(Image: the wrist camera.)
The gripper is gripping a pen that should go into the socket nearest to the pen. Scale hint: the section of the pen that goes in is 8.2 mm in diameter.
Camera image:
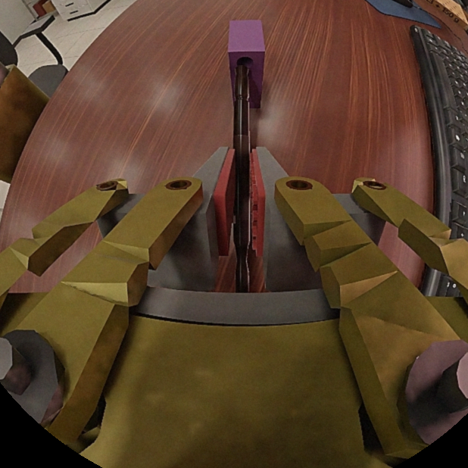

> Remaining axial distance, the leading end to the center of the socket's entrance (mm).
1.6 mm
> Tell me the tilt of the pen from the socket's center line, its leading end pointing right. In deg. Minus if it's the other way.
1
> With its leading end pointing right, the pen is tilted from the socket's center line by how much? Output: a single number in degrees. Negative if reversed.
1
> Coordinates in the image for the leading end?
(241, 68)
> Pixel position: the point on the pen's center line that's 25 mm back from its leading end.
(241, 104)
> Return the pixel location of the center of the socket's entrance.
(245, 62)
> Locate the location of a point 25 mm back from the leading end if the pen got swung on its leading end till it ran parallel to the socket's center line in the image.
(242, 99)
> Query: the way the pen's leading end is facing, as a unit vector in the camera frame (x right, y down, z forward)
[0.00, -1.00, 0.02]
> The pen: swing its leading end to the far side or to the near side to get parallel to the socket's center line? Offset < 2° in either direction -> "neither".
Far side
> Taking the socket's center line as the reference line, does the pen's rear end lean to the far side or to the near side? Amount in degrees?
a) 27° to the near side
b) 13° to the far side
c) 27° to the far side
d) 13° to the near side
b
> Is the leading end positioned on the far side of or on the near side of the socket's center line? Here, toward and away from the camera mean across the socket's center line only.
Far side
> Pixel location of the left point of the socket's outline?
(236, 63)
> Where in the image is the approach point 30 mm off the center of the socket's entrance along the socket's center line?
(246, 100)
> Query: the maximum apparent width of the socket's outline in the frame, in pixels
17 px
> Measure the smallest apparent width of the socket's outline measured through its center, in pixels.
12 px
